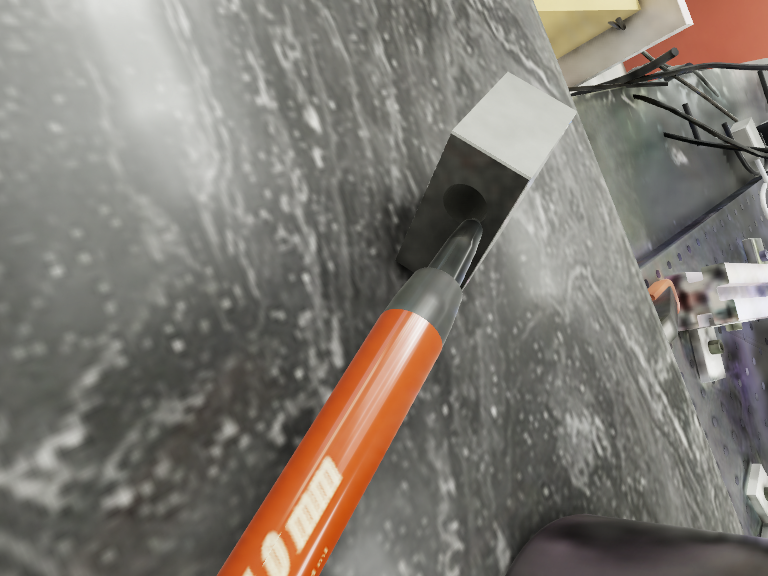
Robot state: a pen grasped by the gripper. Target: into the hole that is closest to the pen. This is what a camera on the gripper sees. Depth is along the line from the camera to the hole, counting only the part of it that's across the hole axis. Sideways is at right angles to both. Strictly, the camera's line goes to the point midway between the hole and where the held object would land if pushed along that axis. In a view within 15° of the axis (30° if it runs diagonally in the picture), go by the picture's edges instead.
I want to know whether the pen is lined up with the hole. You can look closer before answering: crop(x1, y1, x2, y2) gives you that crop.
crop(400, 160, 540, 300)
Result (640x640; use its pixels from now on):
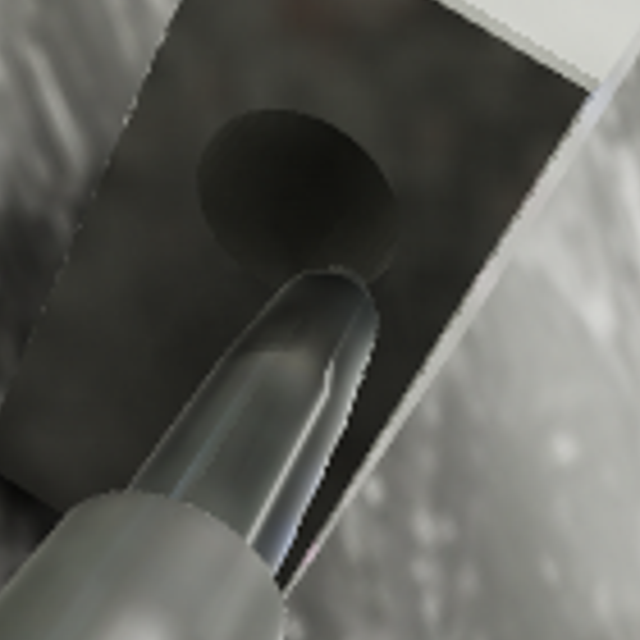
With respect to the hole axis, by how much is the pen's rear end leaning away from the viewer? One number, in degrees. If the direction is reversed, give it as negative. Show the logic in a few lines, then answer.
If it were straight, the pen would be seen about 41° from end-on
It's seen about 43° from end-on
Its rear end leans 43 - 41 = 2° away from the viewer, so its leading end points toward the viewer
So: 2
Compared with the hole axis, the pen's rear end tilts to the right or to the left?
right
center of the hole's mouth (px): [296, 205]
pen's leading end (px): [346, 283]
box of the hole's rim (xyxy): [197, 109, 398, 297]
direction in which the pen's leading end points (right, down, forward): [0.44, -0.66, 0.61]
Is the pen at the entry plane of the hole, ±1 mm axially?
yes
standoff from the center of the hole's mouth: 0.1 mm
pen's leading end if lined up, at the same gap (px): [295, 206]
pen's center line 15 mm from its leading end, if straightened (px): [219, 455]
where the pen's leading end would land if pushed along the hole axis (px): [346, 282]
